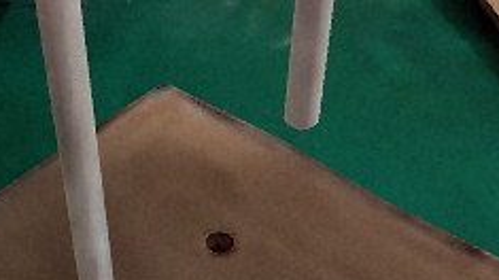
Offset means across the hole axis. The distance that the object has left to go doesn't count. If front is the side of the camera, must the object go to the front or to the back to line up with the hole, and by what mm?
To the front, 2.4 mm.
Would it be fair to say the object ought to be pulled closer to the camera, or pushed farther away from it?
pulled
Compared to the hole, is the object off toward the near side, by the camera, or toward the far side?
Toward the far side, 2.4 mm.
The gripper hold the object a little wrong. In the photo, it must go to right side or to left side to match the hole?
Left side
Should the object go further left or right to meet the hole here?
left
